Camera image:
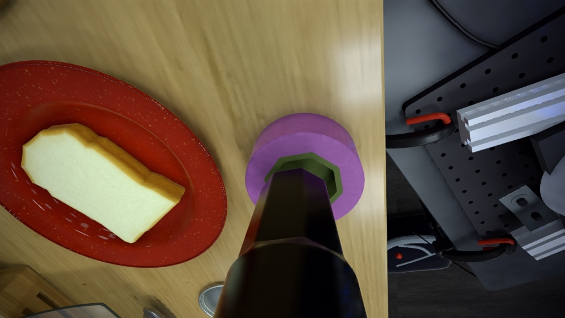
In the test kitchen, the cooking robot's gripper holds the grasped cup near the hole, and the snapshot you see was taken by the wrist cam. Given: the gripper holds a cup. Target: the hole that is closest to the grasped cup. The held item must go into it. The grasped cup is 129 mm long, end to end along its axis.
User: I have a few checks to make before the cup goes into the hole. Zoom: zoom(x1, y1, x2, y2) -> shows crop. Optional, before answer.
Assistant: zoom(170, 48, 440, 318)
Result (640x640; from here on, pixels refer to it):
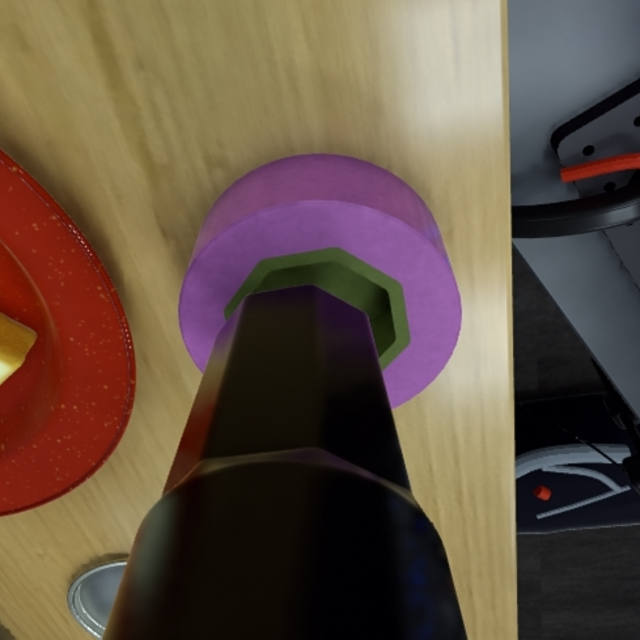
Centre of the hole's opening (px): (317, 326)
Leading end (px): (296, 348)
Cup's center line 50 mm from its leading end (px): (291, 472)
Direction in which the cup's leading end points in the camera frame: [0.07, -0.54, 0.84]
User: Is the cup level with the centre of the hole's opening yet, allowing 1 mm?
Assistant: No
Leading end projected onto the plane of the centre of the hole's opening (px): (298, 310)
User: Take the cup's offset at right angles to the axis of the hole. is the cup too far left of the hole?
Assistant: yes
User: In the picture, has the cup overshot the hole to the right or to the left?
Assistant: It has overshot to the left.
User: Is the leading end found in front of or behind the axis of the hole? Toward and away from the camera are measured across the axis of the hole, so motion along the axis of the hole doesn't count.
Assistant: In front
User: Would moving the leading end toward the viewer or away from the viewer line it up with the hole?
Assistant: Away
